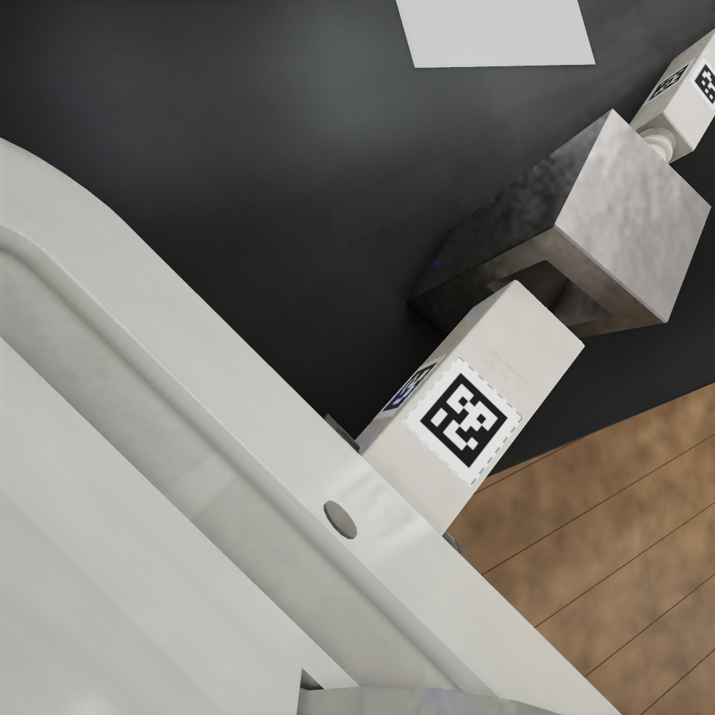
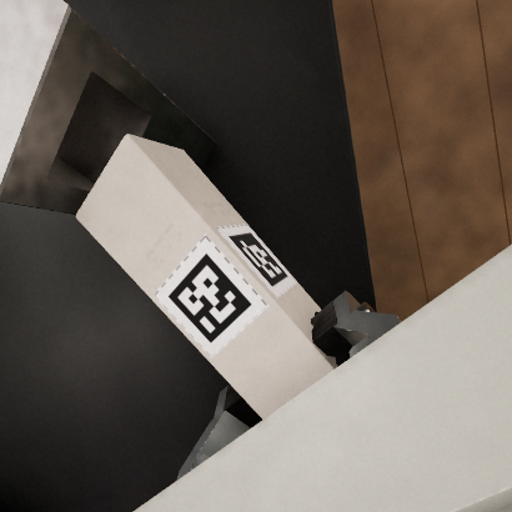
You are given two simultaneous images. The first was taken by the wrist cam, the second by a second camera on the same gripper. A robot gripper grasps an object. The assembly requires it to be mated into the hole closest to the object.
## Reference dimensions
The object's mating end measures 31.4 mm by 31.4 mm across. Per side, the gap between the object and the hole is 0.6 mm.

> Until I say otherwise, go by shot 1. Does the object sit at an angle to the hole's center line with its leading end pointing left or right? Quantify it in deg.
11° right
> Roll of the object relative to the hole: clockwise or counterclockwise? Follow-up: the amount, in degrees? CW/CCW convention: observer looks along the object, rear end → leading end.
9° counterclockwise
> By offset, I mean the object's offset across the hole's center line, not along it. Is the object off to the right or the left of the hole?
It's off to the left.
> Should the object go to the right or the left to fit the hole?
It should go to the right.
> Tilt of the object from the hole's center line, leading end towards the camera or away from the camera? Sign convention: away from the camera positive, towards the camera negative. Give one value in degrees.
5
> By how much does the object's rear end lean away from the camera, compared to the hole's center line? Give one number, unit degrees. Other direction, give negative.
-5
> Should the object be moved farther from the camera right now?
Yes
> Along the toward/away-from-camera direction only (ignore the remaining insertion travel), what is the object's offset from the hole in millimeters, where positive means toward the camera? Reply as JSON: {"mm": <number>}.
{"mm": 3}
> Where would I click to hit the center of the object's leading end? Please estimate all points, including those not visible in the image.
(524, 324)
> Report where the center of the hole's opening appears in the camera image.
(544, 299)
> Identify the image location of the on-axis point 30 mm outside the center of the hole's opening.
(511, 367)
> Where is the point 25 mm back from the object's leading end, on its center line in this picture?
(483, 373)
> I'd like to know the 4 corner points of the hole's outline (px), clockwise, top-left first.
(485, 285), (545, 259), (613, 316), (543, 331)
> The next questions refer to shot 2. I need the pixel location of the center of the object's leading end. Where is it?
(131, 180)
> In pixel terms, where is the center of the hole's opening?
(103, 144)
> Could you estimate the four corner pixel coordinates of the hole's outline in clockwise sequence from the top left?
(91, 70), (152, 116), (112, 197), (45, 179)
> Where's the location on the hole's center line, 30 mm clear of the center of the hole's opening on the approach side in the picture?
(177, 200)
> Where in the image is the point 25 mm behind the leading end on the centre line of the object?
(184, 239)
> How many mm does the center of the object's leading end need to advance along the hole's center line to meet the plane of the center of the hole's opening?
14 mm
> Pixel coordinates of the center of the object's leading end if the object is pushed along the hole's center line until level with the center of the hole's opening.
(97, 154)
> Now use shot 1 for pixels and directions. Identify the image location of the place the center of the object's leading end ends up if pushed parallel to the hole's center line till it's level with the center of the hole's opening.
(539, 293)
